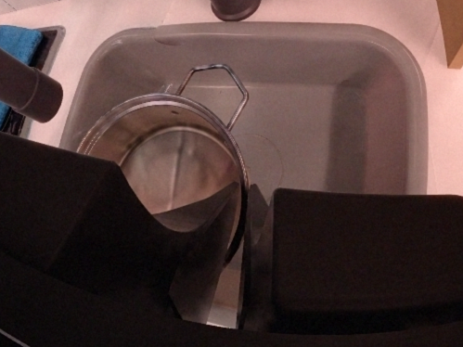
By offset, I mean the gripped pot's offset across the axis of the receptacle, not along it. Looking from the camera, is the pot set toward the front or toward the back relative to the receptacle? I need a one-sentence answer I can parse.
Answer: It is set toward the back.

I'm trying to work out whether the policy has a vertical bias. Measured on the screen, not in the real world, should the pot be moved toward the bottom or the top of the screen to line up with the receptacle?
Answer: Top

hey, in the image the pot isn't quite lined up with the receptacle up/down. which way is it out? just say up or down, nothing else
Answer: down

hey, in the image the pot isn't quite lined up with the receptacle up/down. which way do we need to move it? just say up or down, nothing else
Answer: up
